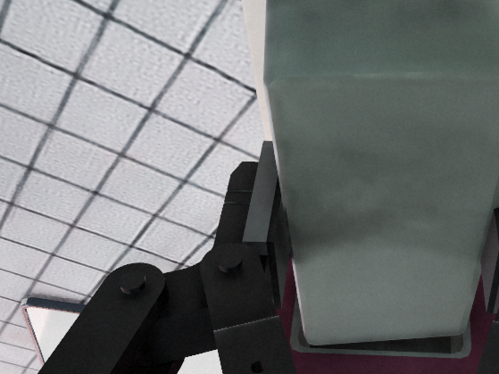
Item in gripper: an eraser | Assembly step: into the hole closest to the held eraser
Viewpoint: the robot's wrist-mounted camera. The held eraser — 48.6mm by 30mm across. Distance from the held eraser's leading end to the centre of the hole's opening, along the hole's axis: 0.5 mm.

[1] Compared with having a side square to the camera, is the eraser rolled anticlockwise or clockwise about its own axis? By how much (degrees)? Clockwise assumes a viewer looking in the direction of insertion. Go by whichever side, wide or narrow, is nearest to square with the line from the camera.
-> 7° anticlockwise
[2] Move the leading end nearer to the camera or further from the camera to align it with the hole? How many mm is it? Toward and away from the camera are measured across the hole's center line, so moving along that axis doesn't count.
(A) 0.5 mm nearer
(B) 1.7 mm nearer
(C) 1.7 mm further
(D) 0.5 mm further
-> B
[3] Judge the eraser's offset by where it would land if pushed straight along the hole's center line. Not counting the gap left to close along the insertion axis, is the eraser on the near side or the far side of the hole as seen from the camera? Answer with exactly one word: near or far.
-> far
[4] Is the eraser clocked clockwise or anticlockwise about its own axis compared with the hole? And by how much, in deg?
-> 7° anticlockwise
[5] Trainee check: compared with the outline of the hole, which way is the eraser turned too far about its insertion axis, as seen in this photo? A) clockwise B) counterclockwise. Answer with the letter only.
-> B
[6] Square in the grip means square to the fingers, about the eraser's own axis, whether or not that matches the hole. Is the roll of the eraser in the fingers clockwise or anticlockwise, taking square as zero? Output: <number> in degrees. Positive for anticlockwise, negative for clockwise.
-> 6
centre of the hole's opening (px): (382, 304)
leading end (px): (382, 298)
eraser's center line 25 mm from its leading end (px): (384, 256)
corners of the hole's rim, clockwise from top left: (306, 257), (461, 264), (463, 353), (297, 347)
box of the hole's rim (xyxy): [297, 257, 463, 353]
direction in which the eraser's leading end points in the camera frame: [-0.04, 0.52, 0.86]
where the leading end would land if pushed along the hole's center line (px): (382, 299)
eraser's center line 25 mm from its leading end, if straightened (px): (384, 257)
